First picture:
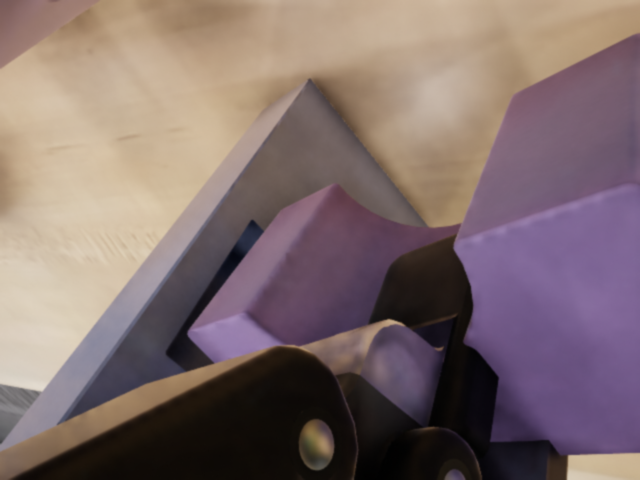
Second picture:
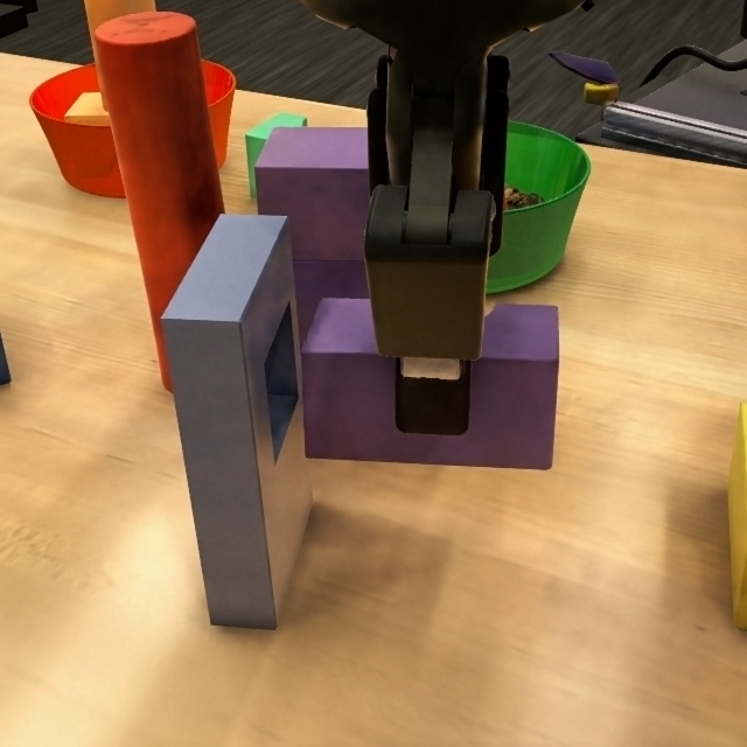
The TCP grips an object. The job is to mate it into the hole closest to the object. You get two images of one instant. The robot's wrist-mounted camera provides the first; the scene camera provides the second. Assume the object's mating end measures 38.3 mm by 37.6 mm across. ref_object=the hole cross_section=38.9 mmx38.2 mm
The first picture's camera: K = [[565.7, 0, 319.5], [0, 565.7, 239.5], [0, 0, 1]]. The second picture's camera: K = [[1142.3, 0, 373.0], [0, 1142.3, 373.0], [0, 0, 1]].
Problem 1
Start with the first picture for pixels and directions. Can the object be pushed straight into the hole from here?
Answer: No. Roll the object 5 degrees anticlockwise, as seen from its back end. Move the object 2.1 mm further from the camera. Then slide it straight in.

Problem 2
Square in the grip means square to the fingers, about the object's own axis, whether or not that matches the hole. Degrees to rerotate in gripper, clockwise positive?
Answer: -5°

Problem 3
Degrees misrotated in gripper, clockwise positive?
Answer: +5°
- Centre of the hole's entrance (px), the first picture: (272, 334)
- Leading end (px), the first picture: (293, 329)
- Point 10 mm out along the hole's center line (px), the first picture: (302, 327)
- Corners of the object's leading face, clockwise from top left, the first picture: (278, 209), (375, 326), (309, 464), (181, 333)
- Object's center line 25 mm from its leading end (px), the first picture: (384, 304)
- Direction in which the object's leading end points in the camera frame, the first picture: [-0.69, 0.28, 0.67]
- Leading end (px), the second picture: (312, 376)
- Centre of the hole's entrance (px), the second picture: (282, 381)
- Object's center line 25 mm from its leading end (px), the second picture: (390, 380)
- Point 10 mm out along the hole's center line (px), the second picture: (313, 383)
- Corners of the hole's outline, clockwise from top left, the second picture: (289, 298), (298, 397), (274, 467), (263, 363)
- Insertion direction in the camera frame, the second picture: [-0.99, -0.05, 0.14]
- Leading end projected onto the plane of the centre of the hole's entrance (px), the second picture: (283, 375)
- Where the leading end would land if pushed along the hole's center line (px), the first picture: (265, 336)
